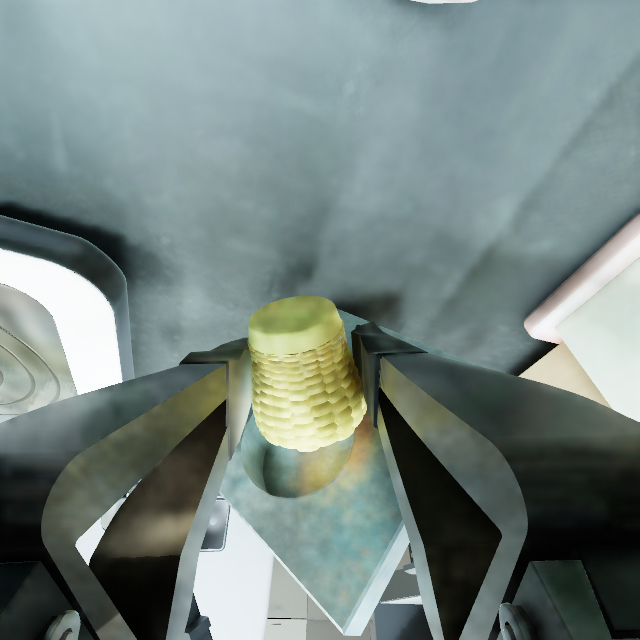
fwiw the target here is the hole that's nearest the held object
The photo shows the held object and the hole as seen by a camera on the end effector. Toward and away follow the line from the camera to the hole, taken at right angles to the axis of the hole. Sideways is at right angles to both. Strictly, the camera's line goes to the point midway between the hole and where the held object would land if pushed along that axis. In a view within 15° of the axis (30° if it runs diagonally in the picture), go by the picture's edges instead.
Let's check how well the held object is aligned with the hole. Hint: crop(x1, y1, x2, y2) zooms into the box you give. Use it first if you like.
crop(140, 290, 470, 620)
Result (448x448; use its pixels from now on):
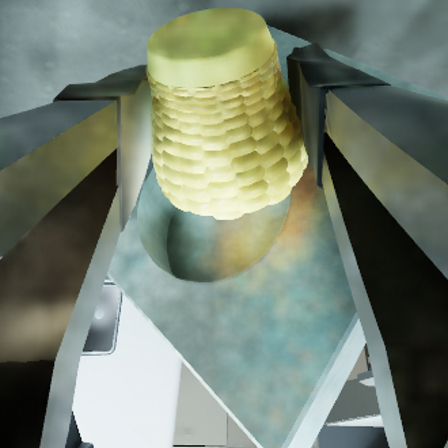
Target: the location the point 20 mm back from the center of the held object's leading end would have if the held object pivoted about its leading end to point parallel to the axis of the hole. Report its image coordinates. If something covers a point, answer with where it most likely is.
[212, 116]
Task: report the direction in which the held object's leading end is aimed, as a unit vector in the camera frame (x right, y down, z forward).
[0.15, 0.89, 0.44]
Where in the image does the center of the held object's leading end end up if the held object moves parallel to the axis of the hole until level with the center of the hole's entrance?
[238, 172]
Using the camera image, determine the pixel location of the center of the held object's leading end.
[233, 161]
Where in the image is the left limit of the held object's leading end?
[160, 190]
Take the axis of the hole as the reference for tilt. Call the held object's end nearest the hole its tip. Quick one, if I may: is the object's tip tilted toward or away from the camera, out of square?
Toward
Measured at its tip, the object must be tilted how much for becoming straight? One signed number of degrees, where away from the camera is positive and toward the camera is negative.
+15°
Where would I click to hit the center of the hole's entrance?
[211, 195]
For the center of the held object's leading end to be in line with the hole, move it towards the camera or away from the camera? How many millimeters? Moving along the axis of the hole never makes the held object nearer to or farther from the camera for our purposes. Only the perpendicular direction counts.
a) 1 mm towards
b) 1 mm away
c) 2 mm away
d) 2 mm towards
d
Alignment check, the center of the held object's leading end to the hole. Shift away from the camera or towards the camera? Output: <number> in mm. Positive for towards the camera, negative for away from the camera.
2
